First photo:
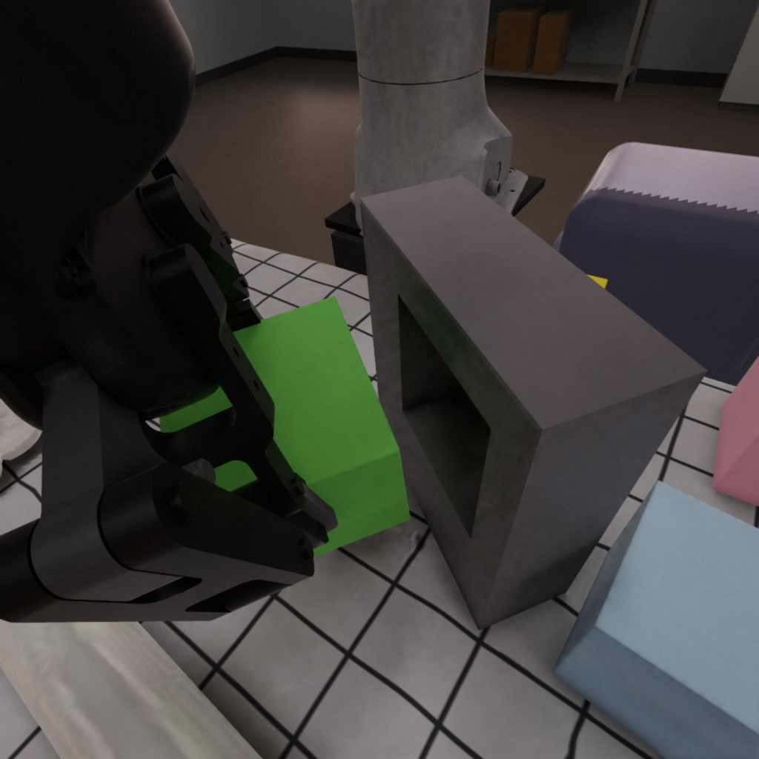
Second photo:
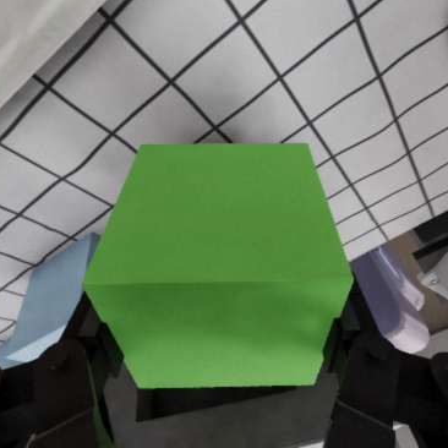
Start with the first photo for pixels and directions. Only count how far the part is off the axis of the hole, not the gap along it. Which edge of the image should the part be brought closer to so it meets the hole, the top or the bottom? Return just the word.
bottom
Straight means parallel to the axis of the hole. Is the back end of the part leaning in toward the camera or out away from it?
away
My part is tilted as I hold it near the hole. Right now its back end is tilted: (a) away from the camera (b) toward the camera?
a
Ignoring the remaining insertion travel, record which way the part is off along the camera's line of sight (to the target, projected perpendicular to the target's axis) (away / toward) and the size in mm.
Away, 5.0 mm
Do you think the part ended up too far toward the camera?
No
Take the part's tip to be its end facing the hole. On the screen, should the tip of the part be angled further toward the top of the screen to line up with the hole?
No
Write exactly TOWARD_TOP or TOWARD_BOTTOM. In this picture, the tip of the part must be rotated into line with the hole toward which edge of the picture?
TOWARD_BOTTOM
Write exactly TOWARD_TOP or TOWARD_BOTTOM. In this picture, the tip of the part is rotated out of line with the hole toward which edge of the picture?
TOWARD_TOP
